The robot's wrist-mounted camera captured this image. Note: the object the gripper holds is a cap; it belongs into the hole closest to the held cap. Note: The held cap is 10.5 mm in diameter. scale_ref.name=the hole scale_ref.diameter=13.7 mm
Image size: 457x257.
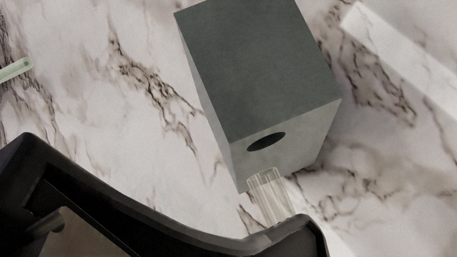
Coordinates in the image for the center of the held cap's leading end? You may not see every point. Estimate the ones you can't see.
[261, 174]

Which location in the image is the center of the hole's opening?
[266, 141]

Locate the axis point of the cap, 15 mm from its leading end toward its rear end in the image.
[280, 217]

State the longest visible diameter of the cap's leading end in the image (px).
33 px

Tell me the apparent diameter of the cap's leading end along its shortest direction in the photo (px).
6 px

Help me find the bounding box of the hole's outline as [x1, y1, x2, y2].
[246, 131, 285, 151]

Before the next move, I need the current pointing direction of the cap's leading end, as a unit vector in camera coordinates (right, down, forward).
[-0.39, -0.88, 0.27]

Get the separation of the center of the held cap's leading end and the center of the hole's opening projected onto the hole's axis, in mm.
9.1 mm

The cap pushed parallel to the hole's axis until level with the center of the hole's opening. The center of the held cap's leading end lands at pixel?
[250, 148]

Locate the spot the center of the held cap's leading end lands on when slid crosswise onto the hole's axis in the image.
[277, 166]

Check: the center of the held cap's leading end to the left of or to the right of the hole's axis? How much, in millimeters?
left, 5.6 mm

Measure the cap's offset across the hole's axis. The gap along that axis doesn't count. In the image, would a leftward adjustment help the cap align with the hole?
No
